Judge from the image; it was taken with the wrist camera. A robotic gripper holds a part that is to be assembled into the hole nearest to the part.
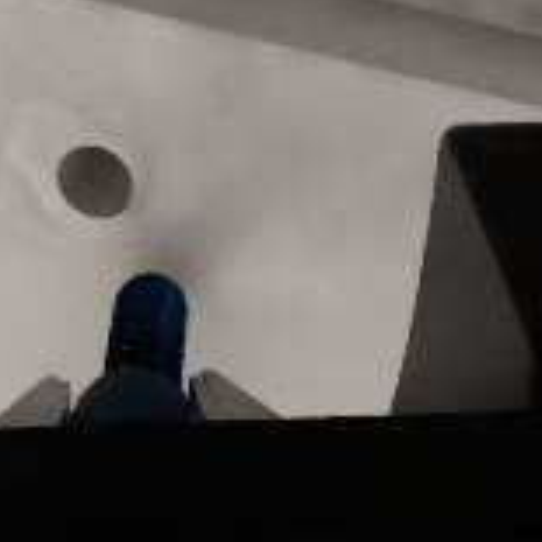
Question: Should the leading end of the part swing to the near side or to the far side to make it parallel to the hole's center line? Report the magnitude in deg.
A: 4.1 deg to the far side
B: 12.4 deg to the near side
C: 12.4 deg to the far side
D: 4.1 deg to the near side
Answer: B
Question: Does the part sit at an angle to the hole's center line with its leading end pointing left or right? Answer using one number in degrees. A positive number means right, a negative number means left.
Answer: -5.3
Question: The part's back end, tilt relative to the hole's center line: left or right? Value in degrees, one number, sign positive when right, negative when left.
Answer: 5.3
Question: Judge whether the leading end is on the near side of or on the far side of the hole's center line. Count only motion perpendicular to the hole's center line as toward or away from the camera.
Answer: Far side
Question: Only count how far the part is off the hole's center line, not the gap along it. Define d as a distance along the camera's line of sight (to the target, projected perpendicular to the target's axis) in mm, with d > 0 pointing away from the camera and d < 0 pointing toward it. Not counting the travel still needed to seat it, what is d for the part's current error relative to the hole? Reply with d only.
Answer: 8
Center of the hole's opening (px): (94, 182)
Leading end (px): (151, 306)
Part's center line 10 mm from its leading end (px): (144, 363)
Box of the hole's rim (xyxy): [57, 146, 132, 218]
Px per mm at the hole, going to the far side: 7.6
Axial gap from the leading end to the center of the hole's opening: 5 mm
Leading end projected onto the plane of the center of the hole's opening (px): (160, 276)
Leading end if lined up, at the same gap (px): (83, 210)
